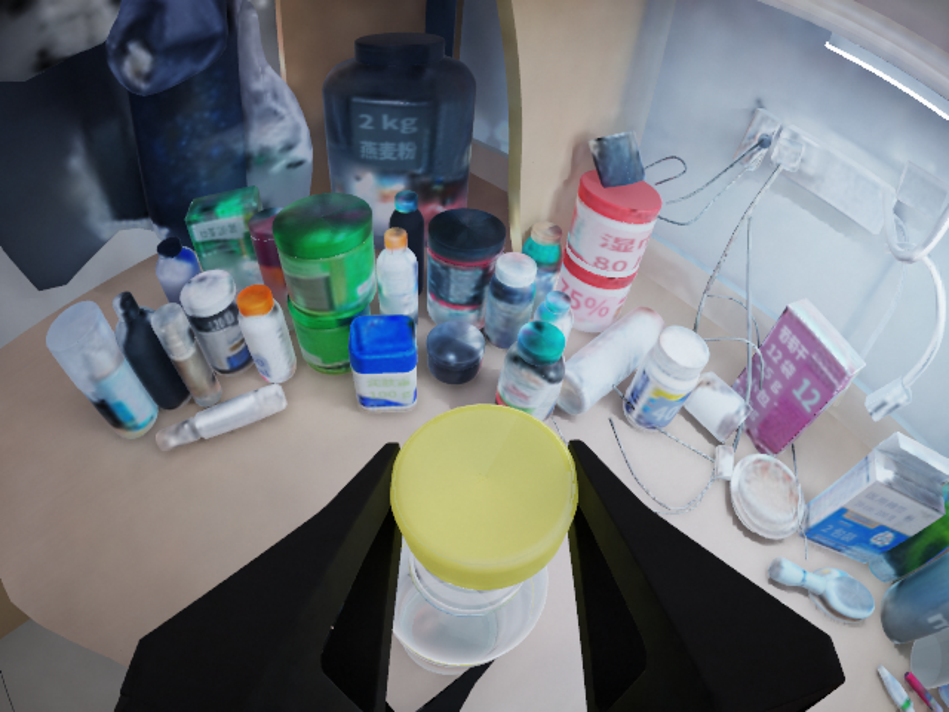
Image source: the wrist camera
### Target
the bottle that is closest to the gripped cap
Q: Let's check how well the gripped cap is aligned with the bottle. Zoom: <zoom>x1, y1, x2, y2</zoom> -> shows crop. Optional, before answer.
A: <zoom>360, 390, 640, 670</zoom>
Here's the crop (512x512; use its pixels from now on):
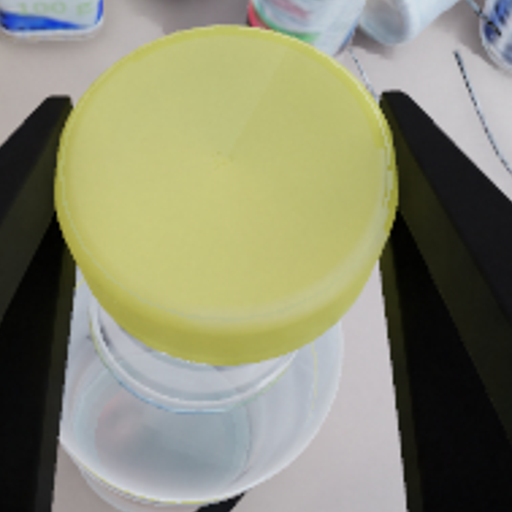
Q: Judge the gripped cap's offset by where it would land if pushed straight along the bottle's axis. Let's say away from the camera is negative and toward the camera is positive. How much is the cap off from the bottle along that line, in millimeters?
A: +2.5 mm
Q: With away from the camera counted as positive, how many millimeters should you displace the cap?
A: 2.5 mm
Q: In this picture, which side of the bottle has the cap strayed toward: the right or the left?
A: It has strayed toward the right.
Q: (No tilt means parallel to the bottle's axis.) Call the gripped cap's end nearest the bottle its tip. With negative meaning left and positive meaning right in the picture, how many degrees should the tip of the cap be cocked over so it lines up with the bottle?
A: -6°
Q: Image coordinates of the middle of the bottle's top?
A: (209, 265)
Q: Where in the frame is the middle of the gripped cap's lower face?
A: (226, 218)
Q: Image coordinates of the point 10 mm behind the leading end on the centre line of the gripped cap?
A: (226, 188)
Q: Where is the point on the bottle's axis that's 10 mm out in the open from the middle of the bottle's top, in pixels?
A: (214, 245)
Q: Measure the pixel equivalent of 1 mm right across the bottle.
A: 6.0
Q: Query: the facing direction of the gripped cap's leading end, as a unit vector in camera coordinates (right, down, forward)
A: [0.03, 0.66, 0.75]
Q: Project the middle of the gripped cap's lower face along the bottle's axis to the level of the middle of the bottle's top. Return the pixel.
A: (210, 280)
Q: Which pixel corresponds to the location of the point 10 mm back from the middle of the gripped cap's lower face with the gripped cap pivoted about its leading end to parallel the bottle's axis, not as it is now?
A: (234, 189)
